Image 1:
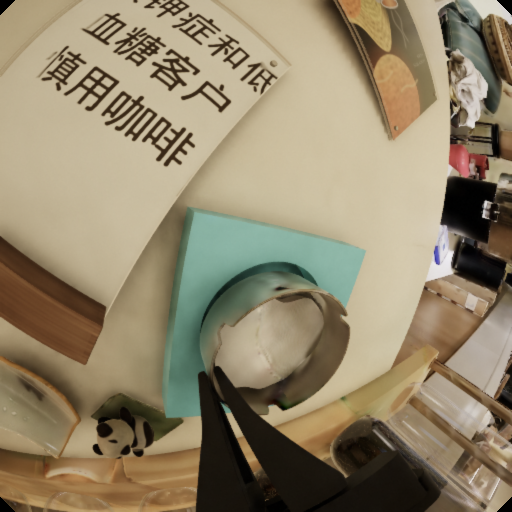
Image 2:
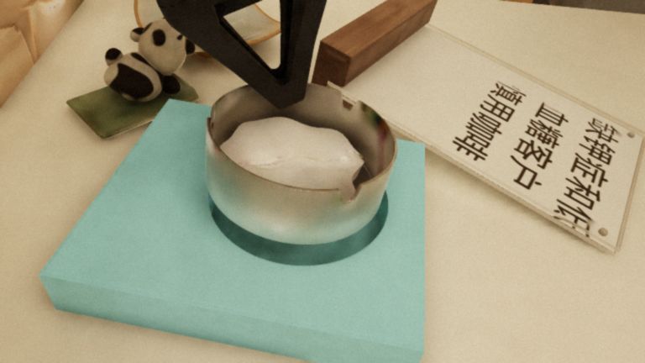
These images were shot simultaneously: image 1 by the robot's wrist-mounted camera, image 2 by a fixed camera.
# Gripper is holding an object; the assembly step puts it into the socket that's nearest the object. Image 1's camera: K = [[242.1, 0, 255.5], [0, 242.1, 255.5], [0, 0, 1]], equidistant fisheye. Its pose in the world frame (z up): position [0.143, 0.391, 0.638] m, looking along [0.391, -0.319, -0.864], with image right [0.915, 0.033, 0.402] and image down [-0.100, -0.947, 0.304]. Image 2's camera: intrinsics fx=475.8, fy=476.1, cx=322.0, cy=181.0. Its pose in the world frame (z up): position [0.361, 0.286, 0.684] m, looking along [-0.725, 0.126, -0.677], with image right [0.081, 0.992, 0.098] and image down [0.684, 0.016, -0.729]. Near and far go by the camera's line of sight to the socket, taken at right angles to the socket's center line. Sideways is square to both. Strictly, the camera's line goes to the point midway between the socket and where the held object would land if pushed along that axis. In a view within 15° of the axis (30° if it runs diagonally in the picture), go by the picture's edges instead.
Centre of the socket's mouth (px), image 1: (266, 325)
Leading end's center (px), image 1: (265, 333)
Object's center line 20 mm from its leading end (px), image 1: (280, 351)
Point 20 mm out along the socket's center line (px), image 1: (282, 343)
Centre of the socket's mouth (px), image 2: (299, 193)
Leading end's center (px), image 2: (294, 181)
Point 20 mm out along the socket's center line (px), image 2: (302, 161)
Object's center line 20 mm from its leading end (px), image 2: (301, 146)
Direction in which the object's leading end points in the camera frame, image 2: [-0.18, 0.76, 0.63]
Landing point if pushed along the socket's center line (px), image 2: (294, 189)
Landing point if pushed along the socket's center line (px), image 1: (262, 329)

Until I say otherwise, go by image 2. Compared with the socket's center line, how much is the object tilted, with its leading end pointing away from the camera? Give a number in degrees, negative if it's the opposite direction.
-3.3

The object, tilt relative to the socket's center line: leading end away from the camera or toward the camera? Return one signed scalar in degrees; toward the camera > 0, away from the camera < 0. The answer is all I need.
3.3

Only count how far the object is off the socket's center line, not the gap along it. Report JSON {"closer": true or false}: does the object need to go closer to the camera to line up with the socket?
{"closer": true}

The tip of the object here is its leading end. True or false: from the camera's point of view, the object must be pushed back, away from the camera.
False

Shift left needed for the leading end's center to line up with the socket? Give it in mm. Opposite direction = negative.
-2.8

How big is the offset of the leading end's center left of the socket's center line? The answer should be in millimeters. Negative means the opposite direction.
2.8

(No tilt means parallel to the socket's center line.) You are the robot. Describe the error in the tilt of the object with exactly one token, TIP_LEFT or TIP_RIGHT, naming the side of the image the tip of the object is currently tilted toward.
TIP_LEFT
